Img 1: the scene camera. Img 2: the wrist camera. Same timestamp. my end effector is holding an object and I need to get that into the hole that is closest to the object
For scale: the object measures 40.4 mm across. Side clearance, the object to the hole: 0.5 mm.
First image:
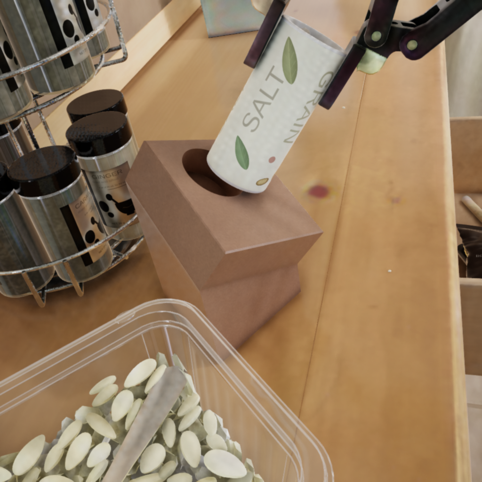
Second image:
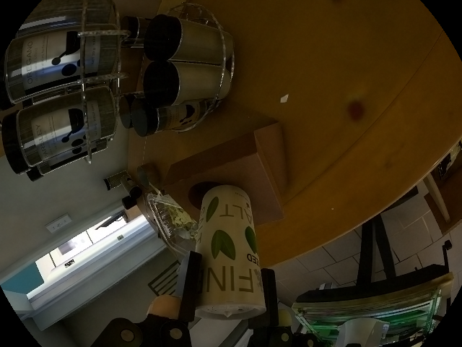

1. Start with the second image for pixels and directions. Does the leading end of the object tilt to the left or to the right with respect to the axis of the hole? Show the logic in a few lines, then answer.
Leading end at (226, 202)
50 mm back along its center line: (226, 252)
If it were straight, that would be at (223, 258)
The difference has a component of 2.4 px to the right
At about 1.5 px/mm, that's 2.4 / 1.5 = 1.6 mm
Its tail end leans asin(1.6 / 50) = 2° that way, so its leading end points to the left
Answer: left

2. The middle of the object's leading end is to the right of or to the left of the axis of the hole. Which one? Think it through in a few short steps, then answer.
Leading end at (226, 202), hole at (211, 198)
Gap along the axis ≈ 3.2 mm
Pushed straight in, it lands at (226, 200)
Its miss has a component of 14.9 px to the right
Scale that way ≈ 1.16 px/mm
Offset = 14.9 / 1.16 = 12.8 mm
Answer: right

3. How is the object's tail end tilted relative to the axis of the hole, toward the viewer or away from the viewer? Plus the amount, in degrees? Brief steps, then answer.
If it were straight, the object would be seen about 50° from end-on
It's seen about 41° from end-on
Its tail end leans 50 - 41 = 9° toward the viewer, so its leading end points away from the viewer
Answer: toward, 9°

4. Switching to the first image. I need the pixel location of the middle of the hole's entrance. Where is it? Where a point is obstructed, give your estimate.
(213, 171)

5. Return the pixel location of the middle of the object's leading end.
(235, 174)

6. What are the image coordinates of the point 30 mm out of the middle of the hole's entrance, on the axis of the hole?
(237, 132)

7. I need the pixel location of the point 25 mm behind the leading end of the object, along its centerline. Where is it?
(255, 139)

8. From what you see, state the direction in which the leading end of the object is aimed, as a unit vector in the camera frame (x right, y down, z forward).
[-0.47, 0.76, 0.45]

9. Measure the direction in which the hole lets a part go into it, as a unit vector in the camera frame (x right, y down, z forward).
[-0.47, 0.66, 0.59]

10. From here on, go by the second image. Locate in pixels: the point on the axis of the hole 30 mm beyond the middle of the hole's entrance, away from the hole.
(207, 228)

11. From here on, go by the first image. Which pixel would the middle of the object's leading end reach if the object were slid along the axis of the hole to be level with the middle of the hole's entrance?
(232, 178)
